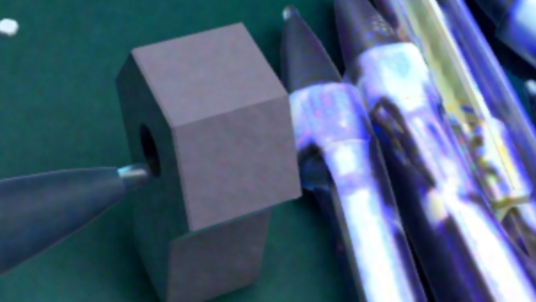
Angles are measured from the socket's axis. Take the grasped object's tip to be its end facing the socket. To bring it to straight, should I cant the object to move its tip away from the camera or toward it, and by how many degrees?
Tip away from the camera, 8°
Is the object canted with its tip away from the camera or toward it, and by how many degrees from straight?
Tip toward the camera, 8°
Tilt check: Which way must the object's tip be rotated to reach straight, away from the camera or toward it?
The tip must be rotated 8° away from the camera.
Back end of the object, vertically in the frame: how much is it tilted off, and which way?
5°, down
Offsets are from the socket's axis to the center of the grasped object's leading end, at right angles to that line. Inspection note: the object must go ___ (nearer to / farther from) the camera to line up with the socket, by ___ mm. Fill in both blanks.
Farther from, 7 mm
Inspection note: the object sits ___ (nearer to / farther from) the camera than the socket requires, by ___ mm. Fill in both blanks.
Nearer to, 7 mm
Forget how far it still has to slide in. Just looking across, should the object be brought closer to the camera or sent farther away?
farther away
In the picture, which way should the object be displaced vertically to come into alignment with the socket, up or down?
Up
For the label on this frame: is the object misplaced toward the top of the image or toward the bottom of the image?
Bottom
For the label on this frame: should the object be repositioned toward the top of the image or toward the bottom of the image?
Top
